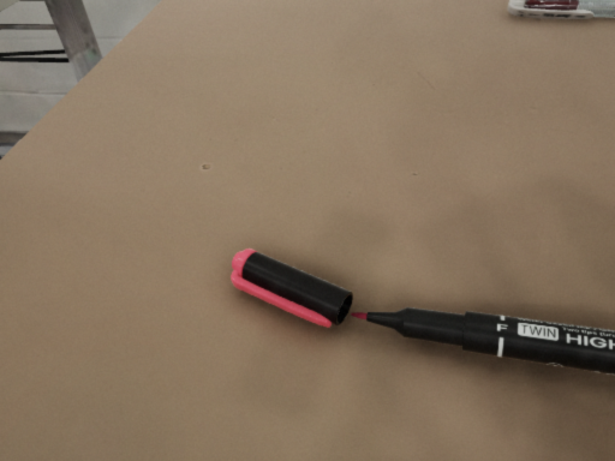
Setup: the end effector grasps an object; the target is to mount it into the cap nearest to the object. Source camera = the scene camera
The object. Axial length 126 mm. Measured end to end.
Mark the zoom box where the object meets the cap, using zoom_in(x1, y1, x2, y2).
zoom_in(320, 240, 460, 380)
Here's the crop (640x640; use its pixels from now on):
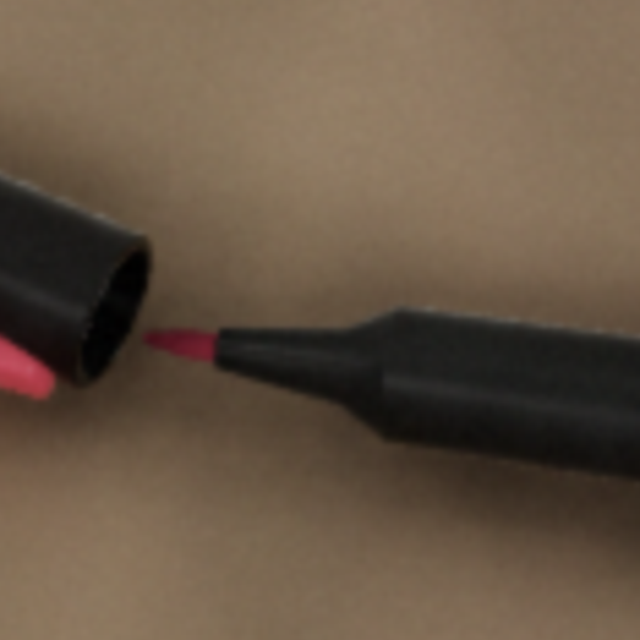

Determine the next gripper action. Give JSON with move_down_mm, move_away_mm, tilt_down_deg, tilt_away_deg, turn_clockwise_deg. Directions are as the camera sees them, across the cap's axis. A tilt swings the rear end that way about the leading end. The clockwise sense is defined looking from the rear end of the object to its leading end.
{"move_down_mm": -0.7, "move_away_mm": -2.0, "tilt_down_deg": 16, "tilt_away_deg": 0, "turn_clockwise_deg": 0}

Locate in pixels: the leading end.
(142, 337)

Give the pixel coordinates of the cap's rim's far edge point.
(132, 321)

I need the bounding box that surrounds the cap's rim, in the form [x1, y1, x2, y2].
[81, 249, 147, 377]

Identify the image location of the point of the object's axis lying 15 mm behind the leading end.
(380, 371)

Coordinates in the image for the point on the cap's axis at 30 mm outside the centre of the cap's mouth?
(578, 523)

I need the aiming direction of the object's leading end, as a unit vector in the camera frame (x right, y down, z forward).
[-0.93, -0.08, 0.36]

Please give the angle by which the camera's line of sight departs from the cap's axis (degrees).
74

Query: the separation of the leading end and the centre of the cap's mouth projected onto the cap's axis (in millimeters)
2

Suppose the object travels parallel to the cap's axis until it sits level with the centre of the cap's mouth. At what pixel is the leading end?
(119, 326)
